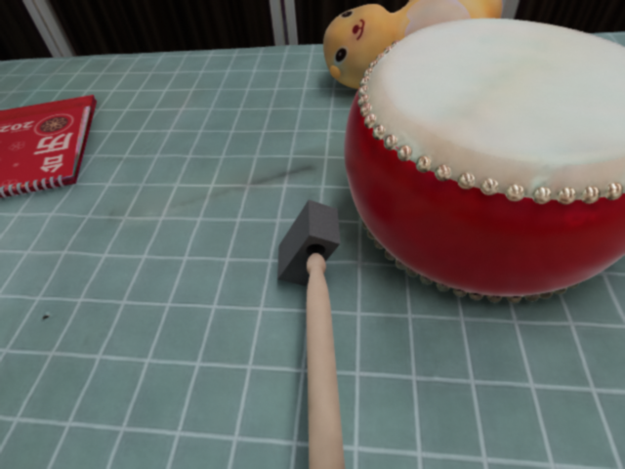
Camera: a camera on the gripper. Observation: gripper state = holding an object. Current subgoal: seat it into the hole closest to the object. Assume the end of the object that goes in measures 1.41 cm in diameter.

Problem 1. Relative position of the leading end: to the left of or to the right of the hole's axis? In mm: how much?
Left, 0.1 mm

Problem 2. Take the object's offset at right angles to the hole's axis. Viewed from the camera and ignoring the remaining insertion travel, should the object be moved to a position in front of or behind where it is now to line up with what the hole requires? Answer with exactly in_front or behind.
in_front
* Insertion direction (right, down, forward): [-0.02, -0.76, 0.65]
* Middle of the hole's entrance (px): (315, 250)
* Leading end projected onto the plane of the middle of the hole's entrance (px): (315, 254)
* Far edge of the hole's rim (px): (315, 256)

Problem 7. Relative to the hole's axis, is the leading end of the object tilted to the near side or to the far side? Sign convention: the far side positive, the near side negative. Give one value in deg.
16

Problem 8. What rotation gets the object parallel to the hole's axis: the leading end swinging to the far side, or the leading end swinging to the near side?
Near side
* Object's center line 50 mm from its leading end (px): (318, 302)
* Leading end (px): (315, 256)
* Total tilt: 16°
